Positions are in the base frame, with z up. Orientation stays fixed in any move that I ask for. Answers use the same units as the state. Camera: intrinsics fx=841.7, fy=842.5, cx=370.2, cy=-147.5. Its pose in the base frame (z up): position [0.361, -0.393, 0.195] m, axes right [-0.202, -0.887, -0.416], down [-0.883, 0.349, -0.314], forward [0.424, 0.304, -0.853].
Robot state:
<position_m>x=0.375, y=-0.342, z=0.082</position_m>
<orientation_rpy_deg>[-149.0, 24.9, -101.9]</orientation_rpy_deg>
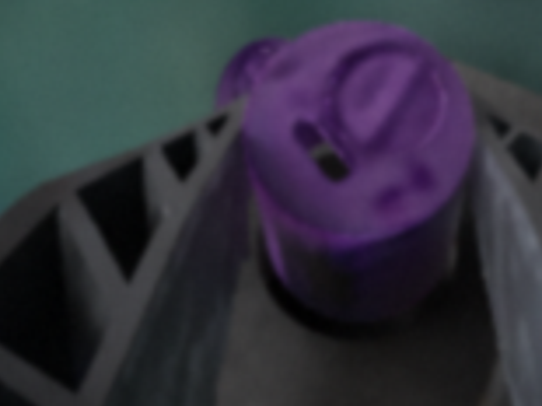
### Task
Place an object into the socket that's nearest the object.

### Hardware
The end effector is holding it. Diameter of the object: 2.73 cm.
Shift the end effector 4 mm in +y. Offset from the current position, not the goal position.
x=0.000, y=0.004, z=0.000
